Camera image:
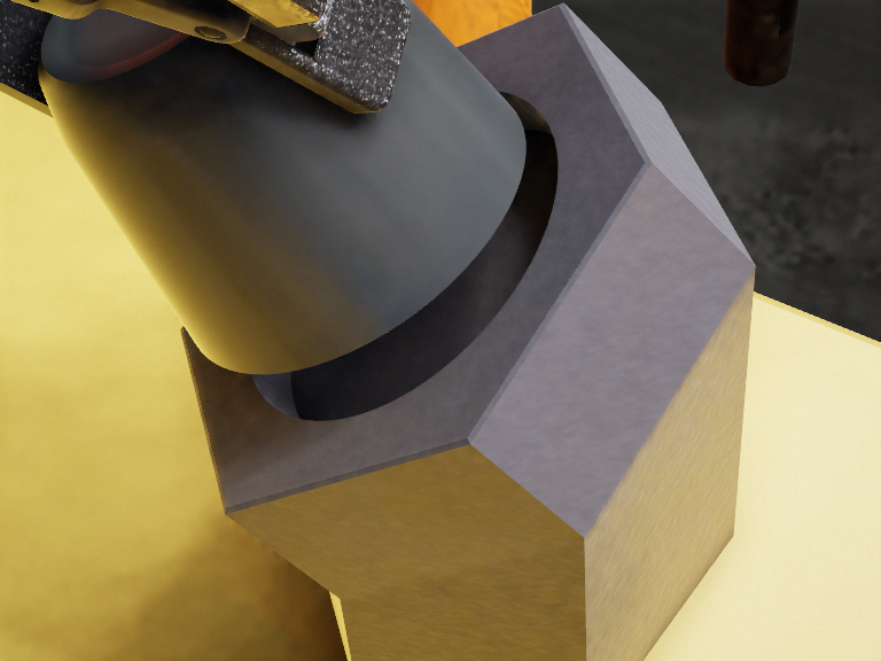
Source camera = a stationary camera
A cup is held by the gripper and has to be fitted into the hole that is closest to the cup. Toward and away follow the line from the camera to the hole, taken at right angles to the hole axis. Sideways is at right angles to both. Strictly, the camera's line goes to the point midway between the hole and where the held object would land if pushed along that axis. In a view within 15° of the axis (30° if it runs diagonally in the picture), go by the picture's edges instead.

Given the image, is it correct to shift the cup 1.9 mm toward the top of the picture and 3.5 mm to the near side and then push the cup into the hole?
No. Tilt the cup's tail end 9° toward the bottom of the picture, pivoting on its leading end. Then make that move, and guide it straight in.
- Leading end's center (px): (355, 227)
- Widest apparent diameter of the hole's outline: 396 px
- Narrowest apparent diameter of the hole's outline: 219 px
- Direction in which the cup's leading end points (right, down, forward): [0.52, 0.66, 0.55]
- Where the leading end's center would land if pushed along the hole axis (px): (383, 252)
